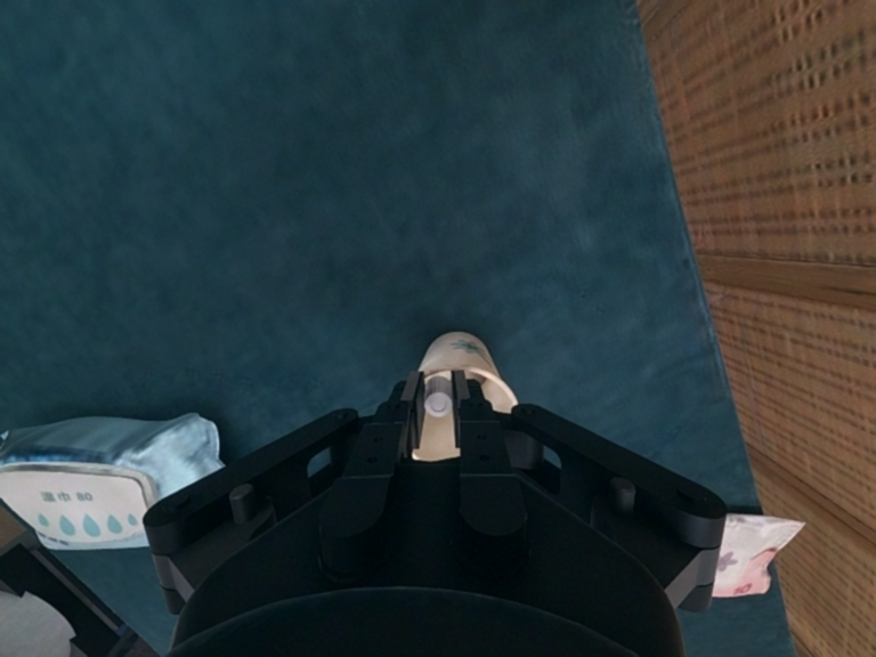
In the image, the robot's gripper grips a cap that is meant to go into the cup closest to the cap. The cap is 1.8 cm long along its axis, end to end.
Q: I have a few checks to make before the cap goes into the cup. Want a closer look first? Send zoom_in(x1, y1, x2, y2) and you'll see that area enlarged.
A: zoom_in(290, 270, 620, 600)
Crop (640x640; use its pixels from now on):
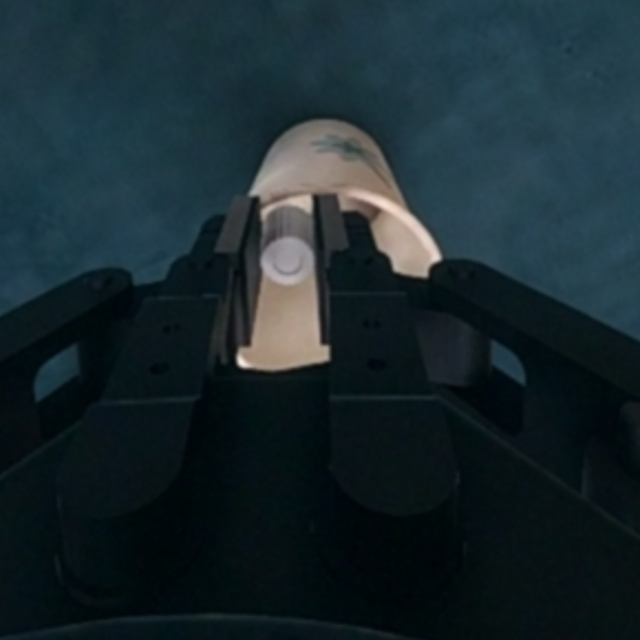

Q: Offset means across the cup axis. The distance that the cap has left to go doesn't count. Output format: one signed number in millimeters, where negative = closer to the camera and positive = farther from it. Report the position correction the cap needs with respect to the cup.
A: 24.5

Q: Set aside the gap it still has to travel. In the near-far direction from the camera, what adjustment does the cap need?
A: Move it farther from the camera.

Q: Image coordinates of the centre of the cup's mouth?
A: (323, 298)

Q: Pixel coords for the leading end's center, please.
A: (288, 228)

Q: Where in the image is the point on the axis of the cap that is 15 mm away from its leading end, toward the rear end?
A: (287, 256)

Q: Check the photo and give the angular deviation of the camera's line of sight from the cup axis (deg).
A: 34°

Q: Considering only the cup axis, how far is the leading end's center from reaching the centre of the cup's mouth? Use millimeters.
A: 3.0 mm

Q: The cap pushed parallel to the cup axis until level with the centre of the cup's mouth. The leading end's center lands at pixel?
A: (288, 223)

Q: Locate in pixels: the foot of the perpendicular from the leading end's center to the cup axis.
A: (324, 304)
